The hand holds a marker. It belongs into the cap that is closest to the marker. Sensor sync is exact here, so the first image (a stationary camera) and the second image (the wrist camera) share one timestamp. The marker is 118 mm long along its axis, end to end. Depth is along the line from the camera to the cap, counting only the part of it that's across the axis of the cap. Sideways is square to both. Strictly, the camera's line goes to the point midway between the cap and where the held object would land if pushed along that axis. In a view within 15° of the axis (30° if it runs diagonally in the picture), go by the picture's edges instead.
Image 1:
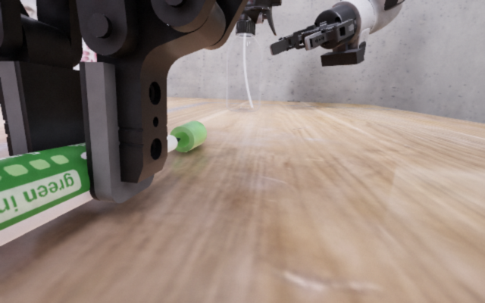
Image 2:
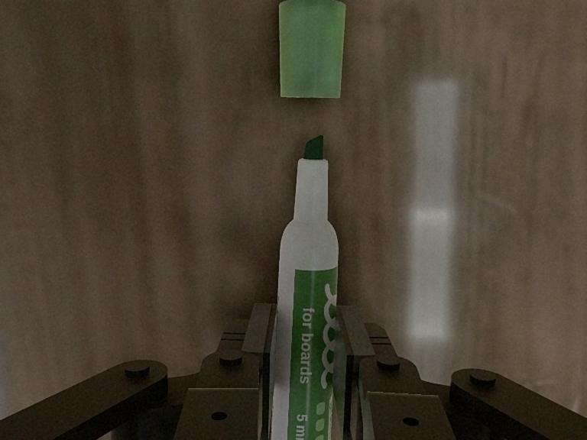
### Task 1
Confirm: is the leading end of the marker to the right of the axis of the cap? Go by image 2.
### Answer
Yes
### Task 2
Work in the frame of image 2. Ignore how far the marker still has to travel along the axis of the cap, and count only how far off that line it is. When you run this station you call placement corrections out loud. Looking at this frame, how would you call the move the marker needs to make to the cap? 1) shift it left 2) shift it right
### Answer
1
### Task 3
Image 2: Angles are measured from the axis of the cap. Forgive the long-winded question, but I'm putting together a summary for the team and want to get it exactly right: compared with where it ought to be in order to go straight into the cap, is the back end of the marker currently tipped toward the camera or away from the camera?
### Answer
Toward
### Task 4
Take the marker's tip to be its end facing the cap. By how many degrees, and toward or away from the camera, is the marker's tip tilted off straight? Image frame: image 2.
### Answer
2 degrees, away from the camera.
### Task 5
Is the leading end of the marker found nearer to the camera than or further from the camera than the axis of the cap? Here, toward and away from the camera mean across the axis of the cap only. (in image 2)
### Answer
Nearer
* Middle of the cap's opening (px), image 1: (181, 139)
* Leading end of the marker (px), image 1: (178, 139)
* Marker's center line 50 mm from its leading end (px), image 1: (115, 160)
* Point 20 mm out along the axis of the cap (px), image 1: (165, 147)
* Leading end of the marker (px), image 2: (317, 134)
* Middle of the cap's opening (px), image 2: (310, 97)
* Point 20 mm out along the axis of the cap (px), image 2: (308, 172)
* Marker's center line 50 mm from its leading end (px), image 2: (309, 314)
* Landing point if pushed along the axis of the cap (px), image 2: (318, 97)
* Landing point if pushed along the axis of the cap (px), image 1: (184, 136)
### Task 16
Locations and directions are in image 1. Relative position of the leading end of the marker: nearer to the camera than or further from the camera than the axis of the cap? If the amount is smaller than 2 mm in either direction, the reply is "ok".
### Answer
Nearer
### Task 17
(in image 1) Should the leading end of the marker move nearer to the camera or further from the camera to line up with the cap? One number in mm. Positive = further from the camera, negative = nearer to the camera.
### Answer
3
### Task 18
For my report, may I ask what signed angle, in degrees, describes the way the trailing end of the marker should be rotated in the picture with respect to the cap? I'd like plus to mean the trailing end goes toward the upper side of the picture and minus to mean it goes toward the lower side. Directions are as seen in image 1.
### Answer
-3°
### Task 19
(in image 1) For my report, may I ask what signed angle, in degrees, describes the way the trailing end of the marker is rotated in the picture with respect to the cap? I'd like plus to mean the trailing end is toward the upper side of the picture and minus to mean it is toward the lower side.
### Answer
+3°
